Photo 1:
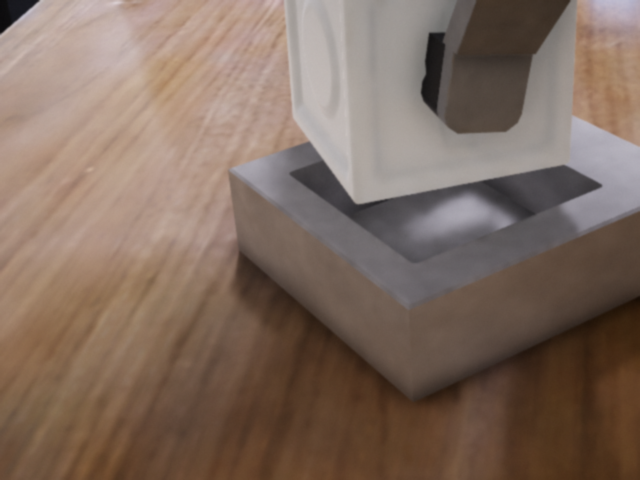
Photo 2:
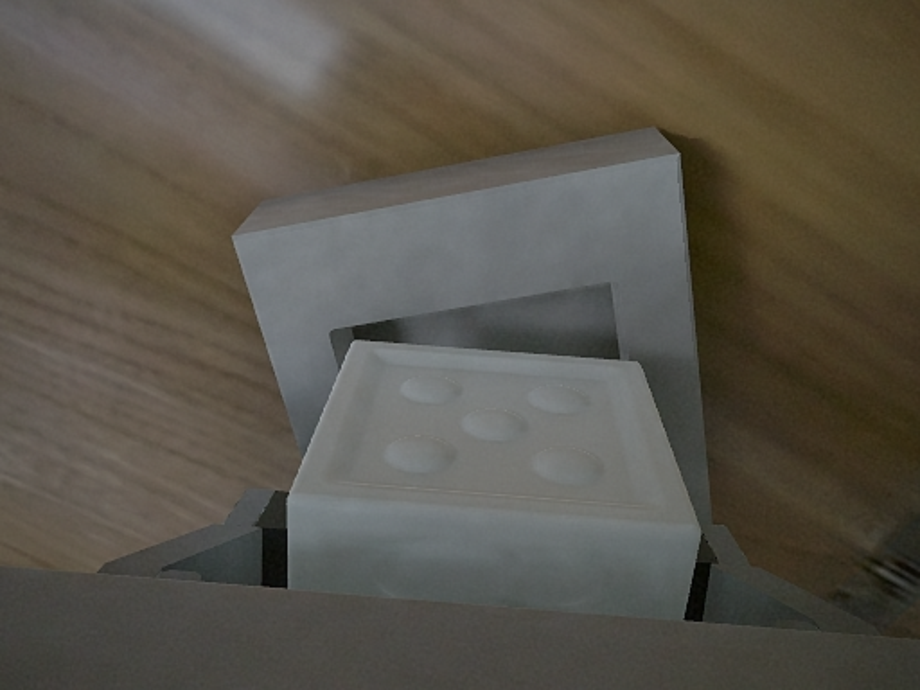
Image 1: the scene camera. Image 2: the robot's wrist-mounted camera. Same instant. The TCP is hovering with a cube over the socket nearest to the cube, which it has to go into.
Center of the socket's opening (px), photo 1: (440, 179)
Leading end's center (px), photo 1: (424, 141)
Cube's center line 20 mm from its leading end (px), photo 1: (422, 65)
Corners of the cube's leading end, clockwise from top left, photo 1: (292, 119), (480, 87), (571, 165), (355, 207)
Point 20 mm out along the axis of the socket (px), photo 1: (438, 107)
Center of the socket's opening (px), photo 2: (496, 432)
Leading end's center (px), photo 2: (485, 473)
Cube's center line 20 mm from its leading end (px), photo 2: (483, 533)
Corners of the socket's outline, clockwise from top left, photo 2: (327, 330), (619, 280), (649, 524), (392, 561)
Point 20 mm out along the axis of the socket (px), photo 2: (498, 487)
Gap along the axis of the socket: 10.5 mm
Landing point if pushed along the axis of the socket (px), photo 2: (484, 445)
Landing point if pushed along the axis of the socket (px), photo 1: (425, 178)
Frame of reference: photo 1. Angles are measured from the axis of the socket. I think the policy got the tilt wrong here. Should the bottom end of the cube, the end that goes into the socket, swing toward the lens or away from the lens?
away
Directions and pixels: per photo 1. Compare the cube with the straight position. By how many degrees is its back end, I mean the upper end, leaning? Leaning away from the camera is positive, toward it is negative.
+2°
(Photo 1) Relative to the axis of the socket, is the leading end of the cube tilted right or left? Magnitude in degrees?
1° left
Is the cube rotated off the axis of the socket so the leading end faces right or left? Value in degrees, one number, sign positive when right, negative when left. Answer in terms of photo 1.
-1
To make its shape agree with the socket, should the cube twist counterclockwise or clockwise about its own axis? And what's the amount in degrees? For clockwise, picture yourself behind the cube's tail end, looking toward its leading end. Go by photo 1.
15° counterclockwise
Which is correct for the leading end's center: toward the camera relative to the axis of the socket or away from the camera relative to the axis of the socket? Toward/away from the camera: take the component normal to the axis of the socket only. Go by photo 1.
Away
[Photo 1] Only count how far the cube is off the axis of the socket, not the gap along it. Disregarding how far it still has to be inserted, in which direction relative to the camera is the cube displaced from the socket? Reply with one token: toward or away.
away
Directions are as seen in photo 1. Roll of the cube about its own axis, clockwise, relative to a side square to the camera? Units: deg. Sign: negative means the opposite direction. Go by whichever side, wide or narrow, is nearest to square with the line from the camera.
-21
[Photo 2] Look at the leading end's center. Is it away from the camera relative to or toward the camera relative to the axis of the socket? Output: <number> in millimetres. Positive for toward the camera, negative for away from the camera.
-3.1
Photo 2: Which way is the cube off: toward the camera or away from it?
Away from the camera, 3.1 mm.
